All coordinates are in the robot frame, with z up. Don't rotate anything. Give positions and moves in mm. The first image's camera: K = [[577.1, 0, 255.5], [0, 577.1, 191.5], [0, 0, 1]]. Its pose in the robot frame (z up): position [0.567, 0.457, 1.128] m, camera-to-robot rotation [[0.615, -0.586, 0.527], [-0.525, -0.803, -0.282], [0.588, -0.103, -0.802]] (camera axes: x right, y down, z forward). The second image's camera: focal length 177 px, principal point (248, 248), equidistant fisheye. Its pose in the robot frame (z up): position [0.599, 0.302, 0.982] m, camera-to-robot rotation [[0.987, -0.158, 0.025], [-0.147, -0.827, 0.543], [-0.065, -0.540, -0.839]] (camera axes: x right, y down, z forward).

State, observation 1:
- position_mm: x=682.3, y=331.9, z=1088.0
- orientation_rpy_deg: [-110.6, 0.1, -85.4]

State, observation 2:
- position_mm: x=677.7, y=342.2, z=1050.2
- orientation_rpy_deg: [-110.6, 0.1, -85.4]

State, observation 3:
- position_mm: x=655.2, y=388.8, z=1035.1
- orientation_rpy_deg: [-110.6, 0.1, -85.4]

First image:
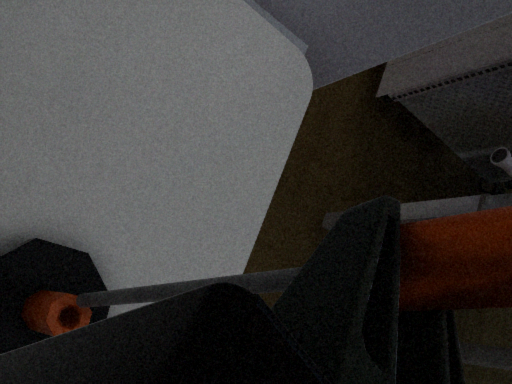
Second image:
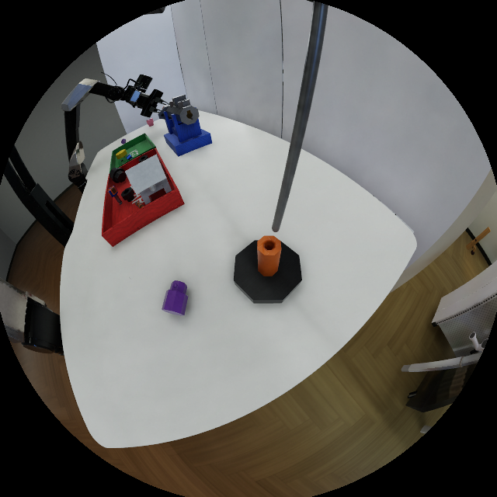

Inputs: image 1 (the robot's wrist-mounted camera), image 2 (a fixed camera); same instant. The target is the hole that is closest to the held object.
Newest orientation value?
[-110.6, 0.1, -85.4]

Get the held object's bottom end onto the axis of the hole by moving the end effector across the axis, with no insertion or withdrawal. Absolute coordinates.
x=649.6, y=383.5, z=1035.1

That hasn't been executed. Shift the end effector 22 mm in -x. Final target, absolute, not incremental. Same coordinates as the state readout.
x=633.2, y=388.8, z=1035.1
